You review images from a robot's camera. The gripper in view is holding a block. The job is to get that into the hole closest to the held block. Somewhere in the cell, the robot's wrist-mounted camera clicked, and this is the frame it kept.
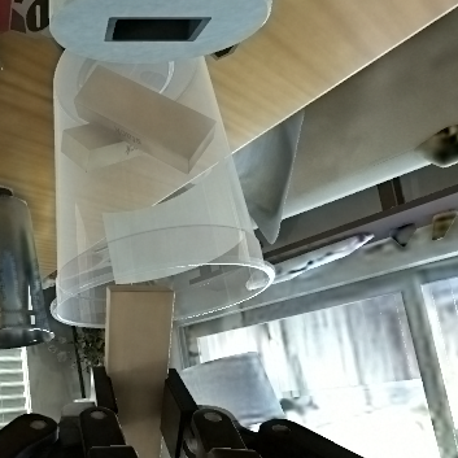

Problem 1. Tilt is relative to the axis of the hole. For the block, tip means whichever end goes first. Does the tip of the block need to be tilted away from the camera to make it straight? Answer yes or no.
no
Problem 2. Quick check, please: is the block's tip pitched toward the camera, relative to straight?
No
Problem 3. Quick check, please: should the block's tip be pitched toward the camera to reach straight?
Yes
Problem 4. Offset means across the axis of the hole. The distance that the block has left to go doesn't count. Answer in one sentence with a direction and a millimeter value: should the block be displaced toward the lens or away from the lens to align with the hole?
It should be displaced 4 mm toward the lens.
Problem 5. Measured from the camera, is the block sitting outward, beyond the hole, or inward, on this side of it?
Outward
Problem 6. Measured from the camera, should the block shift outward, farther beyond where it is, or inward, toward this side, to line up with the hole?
Inward
